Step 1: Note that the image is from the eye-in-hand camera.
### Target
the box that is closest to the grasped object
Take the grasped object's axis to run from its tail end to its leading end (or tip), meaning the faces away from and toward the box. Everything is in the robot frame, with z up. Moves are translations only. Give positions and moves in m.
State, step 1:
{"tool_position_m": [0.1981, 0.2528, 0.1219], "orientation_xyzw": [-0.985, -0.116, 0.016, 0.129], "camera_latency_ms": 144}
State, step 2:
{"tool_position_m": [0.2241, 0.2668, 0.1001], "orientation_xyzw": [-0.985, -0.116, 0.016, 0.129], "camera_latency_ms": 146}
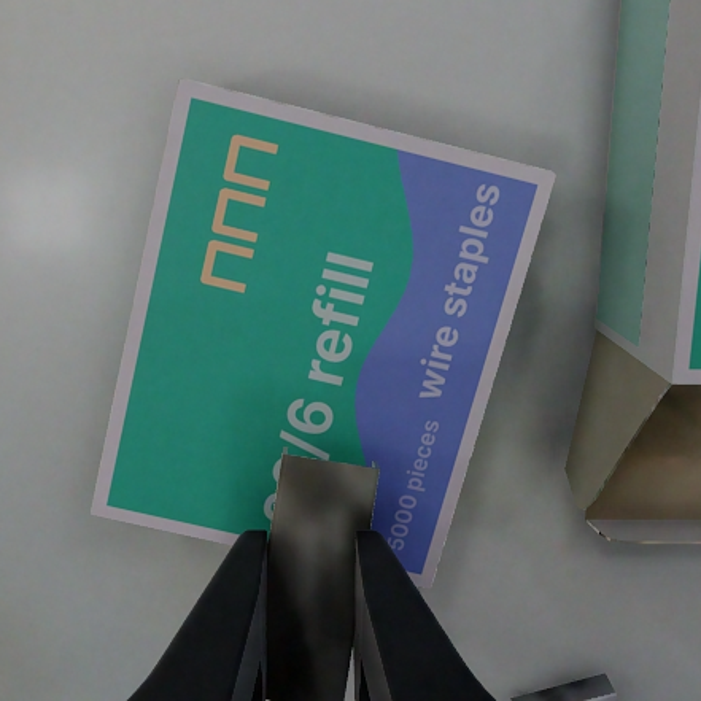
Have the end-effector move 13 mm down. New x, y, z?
[0.2241, 0.2668, 0.0871]
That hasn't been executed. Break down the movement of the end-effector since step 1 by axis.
[0.0260, 0.0140, -0.0218]
